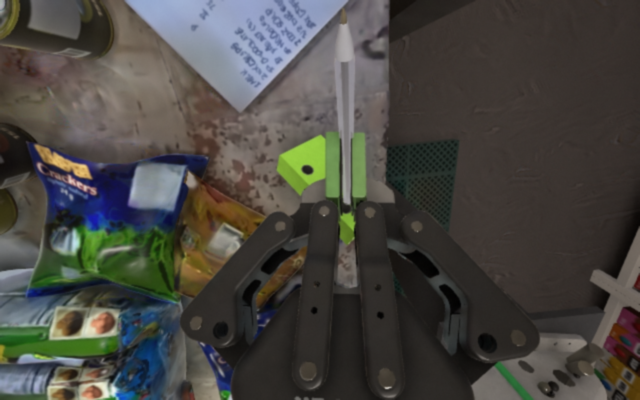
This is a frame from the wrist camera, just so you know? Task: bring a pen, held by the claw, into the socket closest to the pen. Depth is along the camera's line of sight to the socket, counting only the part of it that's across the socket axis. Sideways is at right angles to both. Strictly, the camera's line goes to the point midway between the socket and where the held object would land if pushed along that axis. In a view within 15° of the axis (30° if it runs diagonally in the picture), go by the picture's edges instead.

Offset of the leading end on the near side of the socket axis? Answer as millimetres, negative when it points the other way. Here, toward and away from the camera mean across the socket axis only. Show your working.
Leading end at [348, 200], socket at [345, 207]
Gap along the axis ≈ 1.3 mm
Pushed straight in, it lands at [347, 201]
Its miss has a component of 6.6 px to the far side
Scale that way ≈ 1.03 px/mm
Offset = 6.6 / 1.03 = 6.4 mm
So: -6.4

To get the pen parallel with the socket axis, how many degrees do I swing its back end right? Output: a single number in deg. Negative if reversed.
12

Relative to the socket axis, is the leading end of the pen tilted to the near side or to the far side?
Far side

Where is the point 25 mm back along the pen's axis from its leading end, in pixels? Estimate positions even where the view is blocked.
[347, 186]

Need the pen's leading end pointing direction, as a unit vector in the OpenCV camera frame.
[0.11, 0.40, 0.91]

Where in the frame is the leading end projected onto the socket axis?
[345, 207]

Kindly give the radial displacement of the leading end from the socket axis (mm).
6.5
